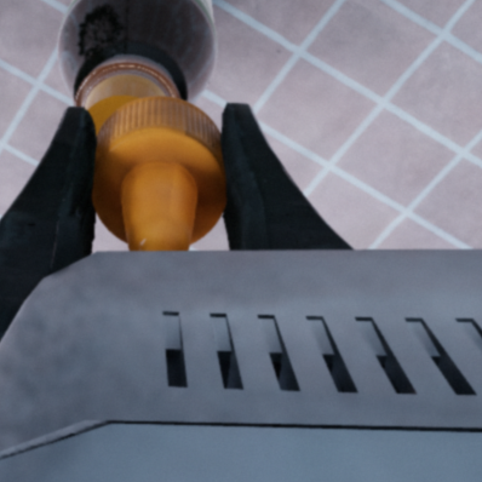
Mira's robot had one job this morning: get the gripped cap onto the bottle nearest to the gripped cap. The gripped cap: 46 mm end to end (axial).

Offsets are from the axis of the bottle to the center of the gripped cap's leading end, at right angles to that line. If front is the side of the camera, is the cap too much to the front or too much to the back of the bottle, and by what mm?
Too much to the front, 5.9 mm.
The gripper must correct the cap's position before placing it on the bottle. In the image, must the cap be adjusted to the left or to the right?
To the left
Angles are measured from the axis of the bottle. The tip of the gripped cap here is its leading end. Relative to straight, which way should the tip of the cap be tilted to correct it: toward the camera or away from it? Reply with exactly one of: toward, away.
toward
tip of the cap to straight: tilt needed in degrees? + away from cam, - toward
-4°
